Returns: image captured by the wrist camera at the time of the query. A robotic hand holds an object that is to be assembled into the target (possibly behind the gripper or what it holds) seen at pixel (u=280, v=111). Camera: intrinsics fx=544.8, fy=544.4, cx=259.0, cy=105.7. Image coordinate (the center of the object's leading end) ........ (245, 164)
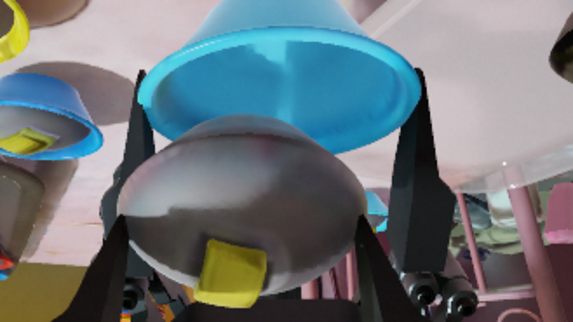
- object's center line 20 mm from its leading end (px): (244, 225)
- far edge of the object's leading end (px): (248, 210)
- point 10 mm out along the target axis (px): (281, 145)
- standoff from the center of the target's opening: 12.6 mm
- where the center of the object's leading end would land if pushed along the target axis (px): (245, 123)
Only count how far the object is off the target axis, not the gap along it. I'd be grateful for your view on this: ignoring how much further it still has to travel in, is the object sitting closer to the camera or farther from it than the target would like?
farther
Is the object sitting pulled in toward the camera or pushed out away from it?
Pushed out away from the camera, 7.3 mm.
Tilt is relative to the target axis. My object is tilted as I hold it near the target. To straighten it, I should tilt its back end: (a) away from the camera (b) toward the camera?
a
